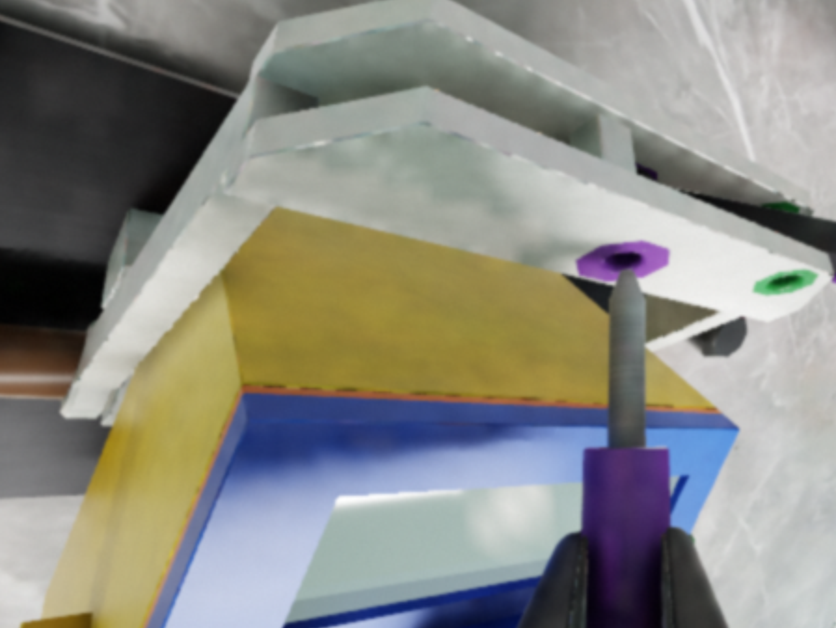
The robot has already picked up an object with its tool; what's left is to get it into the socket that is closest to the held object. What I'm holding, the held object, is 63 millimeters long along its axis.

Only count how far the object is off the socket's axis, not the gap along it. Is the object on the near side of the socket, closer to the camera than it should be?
Yes
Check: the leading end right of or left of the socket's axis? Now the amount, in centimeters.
0.0 cm
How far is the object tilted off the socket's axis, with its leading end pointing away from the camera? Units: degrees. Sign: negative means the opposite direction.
-8
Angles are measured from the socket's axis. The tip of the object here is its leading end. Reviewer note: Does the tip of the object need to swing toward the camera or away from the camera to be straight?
The tip needs to swing 8° away from the camera.
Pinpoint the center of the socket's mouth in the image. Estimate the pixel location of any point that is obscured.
(623, 262)
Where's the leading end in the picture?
(627, 270)
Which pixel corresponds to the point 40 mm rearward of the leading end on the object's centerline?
(626, 533)
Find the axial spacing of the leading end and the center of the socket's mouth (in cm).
0.4 cm
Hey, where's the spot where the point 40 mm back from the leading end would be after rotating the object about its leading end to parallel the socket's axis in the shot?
(660, 533)
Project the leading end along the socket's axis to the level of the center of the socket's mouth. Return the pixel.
(624, 249)
